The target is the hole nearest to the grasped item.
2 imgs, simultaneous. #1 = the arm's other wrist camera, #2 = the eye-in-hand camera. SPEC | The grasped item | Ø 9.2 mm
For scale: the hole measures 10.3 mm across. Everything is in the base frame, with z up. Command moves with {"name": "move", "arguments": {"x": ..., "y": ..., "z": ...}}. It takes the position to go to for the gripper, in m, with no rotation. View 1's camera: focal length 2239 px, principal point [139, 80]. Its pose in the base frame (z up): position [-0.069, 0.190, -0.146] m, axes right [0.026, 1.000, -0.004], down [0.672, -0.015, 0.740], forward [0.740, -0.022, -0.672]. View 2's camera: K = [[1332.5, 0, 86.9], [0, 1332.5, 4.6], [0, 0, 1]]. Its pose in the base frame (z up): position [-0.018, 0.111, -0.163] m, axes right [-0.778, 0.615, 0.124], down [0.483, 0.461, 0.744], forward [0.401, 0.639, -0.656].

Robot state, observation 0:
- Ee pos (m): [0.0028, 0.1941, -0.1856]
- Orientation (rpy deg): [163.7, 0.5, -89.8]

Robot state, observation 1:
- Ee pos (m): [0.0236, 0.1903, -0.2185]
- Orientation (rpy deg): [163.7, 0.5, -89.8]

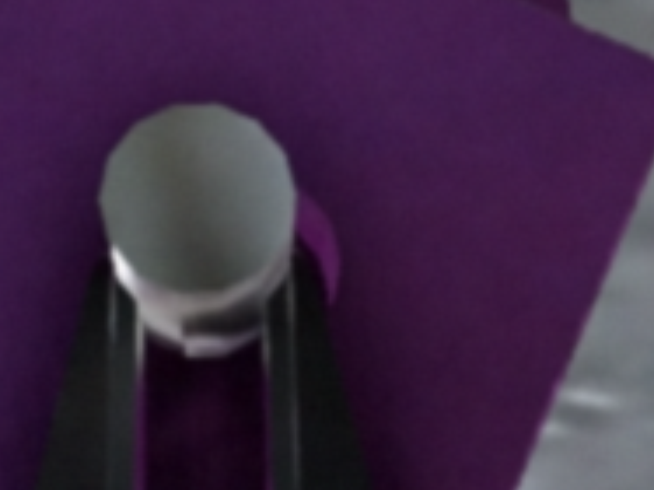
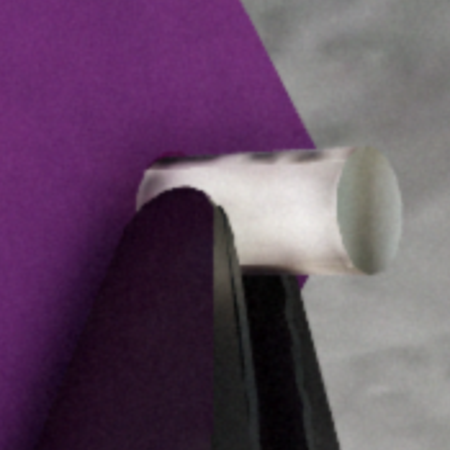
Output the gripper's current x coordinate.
0.0236

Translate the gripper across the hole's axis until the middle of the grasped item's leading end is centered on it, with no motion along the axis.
{"name": "move", "arguments": {"x": 0.0232, "y": 0.1926, "z": -0.2193}}
